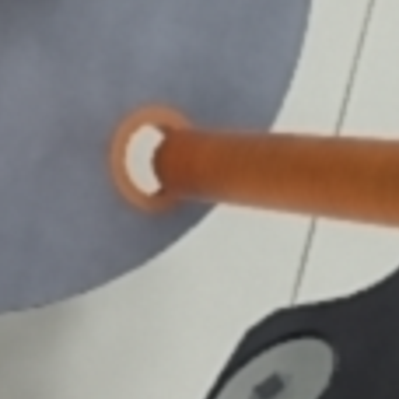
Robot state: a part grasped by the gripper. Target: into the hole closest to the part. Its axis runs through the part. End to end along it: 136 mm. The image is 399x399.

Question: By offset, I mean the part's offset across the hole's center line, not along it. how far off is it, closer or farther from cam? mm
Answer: farther, 1.7 mm

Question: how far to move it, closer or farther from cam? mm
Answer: closer, 1.7 mm

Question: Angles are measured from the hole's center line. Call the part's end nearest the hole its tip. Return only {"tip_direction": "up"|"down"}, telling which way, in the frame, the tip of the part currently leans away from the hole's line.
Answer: {"tip_direction": "up"}
